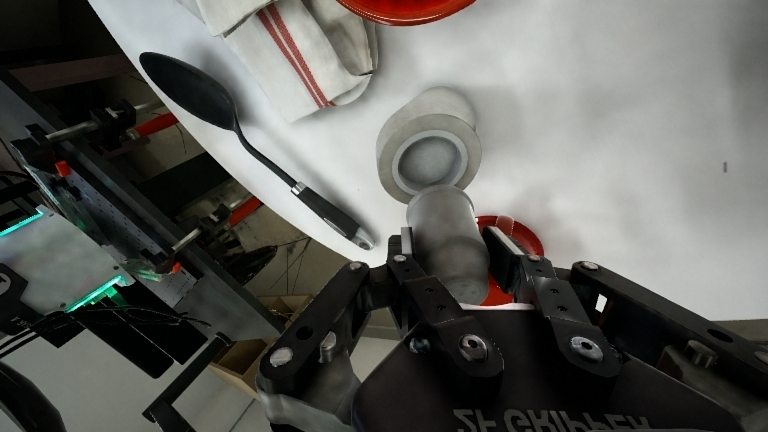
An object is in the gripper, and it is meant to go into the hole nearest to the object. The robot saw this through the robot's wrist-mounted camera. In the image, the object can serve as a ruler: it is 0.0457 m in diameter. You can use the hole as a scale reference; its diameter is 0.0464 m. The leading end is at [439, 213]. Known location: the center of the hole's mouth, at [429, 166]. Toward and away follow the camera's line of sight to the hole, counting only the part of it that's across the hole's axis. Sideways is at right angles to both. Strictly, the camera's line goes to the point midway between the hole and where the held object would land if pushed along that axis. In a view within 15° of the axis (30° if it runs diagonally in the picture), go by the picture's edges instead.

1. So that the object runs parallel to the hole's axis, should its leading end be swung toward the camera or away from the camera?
toward
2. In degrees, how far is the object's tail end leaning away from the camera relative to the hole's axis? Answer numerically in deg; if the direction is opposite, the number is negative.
-10
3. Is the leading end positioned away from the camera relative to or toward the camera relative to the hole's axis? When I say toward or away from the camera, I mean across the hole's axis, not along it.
away
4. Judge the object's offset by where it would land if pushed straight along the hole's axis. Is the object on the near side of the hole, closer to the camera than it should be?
No
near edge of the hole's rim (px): [419, 138]
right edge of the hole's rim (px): [460, 153]
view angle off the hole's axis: 33 degrees
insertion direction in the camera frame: [-0.08, -0.65, 0.76]
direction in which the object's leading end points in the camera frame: [0.04, -0.55, 0.83]
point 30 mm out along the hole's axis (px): [439, 190]
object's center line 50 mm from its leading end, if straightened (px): [460, 271]
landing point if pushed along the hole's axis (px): [430, 188]
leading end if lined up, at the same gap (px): [439, 190]
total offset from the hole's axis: 0.020 m
